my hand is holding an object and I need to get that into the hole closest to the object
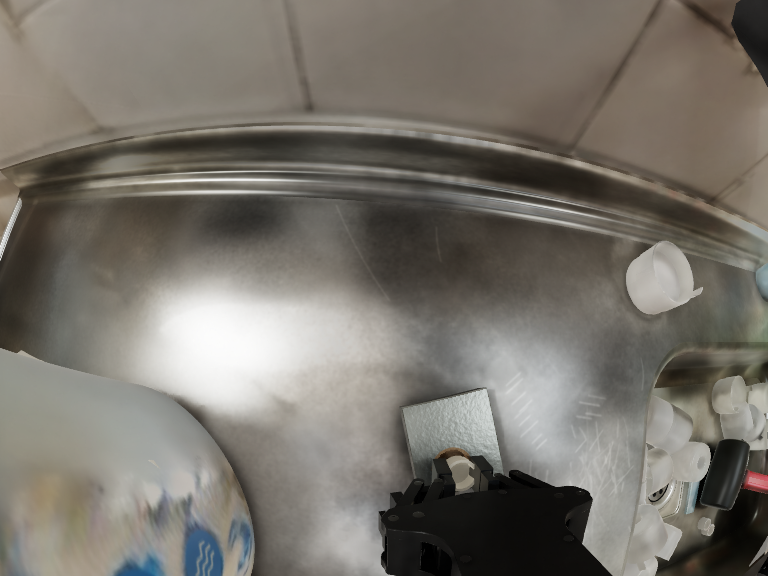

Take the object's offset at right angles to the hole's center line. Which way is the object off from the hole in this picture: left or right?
right
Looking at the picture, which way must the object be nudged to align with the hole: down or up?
Up
